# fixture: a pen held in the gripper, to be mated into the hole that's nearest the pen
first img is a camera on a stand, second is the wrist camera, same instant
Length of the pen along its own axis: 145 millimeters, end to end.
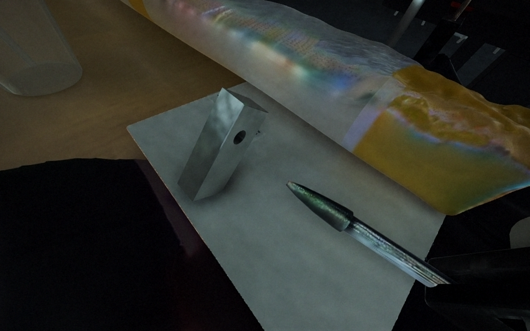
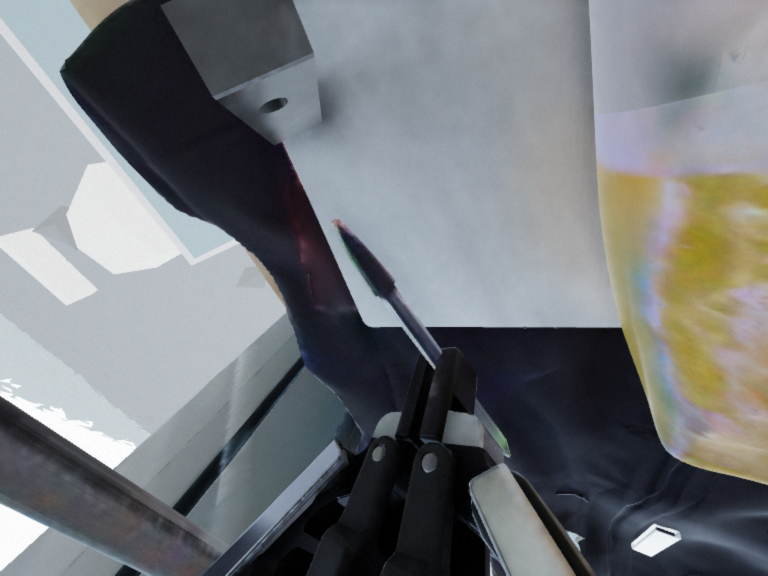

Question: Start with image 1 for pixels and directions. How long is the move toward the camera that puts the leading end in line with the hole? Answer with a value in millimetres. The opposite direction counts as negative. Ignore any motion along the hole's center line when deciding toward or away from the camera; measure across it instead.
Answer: +2
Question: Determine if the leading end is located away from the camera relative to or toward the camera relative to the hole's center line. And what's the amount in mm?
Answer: 2 mm away
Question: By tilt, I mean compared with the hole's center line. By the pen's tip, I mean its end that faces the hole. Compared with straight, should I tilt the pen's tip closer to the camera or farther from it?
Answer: Farther from the camera.
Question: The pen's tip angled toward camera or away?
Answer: toward
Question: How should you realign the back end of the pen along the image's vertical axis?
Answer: Tilt it down
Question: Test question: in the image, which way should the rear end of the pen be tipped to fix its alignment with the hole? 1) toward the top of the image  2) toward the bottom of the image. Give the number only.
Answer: 2
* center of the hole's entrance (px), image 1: x=239, y=137
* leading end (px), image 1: x=287, y=182
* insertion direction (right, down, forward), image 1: [-0.71, -0.63, 0.33]
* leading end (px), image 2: x=333, y=219
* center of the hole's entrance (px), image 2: x=273, y=105
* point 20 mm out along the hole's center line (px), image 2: x=311, y=181
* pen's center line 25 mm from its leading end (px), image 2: x=378, y=278
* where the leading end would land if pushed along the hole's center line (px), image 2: x=278, y=106
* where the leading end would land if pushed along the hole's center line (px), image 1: x=239, y=140
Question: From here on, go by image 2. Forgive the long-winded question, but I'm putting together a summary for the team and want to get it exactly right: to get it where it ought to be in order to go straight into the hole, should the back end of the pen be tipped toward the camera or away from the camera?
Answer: Away
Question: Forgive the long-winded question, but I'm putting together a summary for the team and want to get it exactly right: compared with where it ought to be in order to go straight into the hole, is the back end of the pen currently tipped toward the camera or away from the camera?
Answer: Toward
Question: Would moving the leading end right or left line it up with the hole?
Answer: left
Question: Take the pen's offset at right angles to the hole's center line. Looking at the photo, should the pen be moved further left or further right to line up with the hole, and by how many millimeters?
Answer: Further left, 1 mm
